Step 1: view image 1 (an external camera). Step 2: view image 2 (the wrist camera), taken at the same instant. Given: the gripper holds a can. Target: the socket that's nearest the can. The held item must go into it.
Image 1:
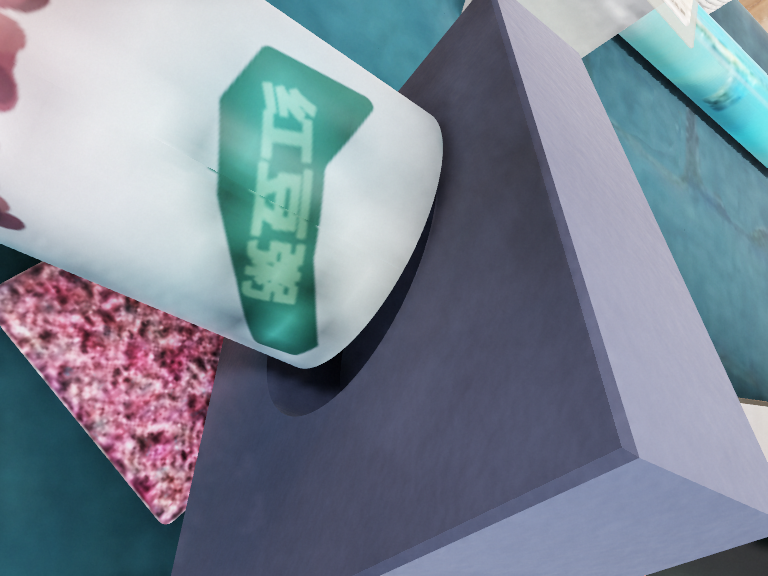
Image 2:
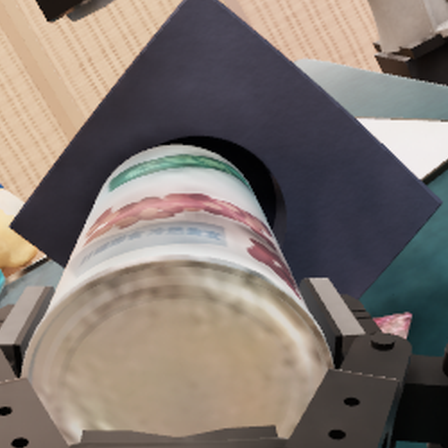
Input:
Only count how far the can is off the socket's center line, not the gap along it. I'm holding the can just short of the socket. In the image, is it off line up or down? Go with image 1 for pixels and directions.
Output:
up
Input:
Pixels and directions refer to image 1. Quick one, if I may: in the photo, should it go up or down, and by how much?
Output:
Down, 8.2 mm
